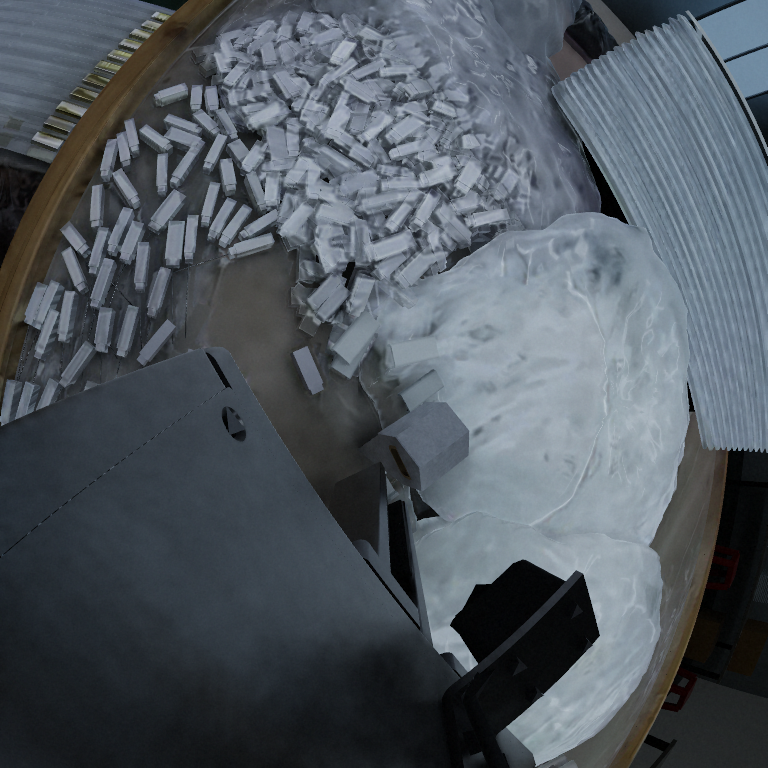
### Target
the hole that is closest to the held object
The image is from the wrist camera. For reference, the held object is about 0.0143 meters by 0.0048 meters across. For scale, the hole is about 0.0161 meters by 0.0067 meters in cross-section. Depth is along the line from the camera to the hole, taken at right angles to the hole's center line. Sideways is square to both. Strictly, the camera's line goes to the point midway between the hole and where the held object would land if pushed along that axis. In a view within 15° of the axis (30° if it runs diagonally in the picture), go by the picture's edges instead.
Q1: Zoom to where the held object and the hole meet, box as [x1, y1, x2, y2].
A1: [350, 420, 450, 520]
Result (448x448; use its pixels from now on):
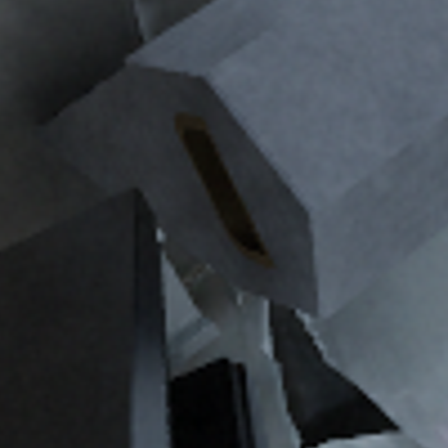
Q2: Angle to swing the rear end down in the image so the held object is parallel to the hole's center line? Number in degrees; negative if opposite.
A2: -1.7
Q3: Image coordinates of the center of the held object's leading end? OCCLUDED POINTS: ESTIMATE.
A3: x=179, y=276
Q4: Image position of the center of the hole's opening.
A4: x=220, y=189
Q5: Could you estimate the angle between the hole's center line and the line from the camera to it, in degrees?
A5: 69.0
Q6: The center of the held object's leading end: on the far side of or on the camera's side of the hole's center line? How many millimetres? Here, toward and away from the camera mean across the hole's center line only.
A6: 4.9 mm to the camera's side
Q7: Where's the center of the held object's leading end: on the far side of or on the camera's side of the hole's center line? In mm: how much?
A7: 4.9 mm to the camera's side
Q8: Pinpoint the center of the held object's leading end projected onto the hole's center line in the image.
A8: x=140, y=245
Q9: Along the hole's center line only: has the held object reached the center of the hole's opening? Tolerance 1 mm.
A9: no
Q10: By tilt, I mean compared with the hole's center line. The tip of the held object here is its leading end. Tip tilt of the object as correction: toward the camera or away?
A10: As correction, the tip should be tilted 4.4° away from the camera.
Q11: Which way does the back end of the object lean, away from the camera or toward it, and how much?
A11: Away from the camera, 4.4 degrees.
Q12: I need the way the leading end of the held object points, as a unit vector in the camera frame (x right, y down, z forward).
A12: [0.78, -0.51, 0.37]
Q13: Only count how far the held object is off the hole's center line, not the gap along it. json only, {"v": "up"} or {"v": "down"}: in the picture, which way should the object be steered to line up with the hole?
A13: {"v": "up"}
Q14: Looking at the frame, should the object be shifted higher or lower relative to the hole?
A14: Higher
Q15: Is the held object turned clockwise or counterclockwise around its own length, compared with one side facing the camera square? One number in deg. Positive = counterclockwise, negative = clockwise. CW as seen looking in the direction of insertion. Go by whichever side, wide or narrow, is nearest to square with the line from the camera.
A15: -25.6
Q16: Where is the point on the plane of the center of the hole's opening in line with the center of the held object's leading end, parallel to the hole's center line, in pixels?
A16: x=261, y=218
